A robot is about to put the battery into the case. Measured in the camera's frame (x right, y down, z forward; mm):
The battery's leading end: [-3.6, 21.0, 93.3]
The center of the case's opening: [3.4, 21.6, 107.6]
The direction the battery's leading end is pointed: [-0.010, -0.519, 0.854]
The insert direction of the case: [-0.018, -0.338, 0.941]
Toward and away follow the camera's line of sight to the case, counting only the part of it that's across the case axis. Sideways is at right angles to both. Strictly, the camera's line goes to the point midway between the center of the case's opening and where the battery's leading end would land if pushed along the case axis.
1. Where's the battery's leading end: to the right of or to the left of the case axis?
Left
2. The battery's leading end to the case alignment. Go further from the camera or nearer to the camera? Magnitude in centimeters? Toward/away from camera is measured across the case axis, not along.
Further, 0.6 cm
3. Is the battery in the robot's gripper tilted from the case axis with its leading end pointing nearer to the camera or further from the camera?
Nearer
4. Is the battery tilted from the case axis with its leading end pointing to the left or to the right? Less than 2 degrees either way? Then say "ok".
ok
